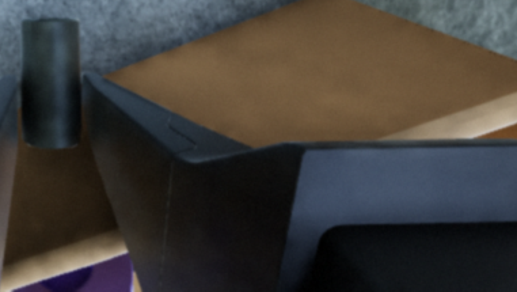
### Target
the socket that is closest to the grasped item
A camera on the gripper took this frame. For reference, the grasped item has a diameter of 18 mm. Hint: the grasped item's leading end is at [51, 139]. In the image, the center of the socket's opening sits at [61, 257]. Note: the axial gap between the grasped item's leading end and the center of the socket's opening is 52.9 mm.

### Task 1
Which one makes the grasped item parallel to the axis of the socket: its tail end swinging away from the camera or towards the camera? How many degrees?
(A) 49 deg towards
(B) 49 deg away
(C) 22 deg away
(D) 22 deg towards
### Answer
D
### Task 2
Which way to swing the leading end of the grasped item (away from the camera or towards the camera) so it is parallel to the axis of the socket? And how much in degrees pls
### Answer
22 deg away
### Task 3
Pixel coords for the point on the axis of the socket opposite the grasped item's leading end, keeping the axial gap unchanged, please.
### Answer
[49, 138]
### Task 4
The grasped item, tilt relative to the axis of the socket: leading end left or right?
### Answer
left
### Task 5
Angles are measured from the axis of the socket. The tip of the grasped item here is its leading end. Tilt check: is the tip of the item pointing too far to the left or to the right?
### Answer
left
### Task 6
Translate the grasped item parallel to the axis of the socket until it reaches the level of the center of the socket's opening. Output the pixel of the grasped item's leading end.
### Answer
[63, 258]
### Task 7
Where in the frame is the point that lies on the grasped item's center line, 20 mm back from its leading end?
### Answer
[50, 71]
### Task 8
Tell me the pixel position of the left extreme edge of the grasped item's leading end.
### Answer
[21, 138]
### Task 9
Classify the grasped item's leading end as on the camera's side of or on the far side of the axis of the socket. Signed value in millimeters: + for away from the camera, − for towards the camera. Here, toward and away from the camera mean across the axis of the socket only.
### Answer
-0.3
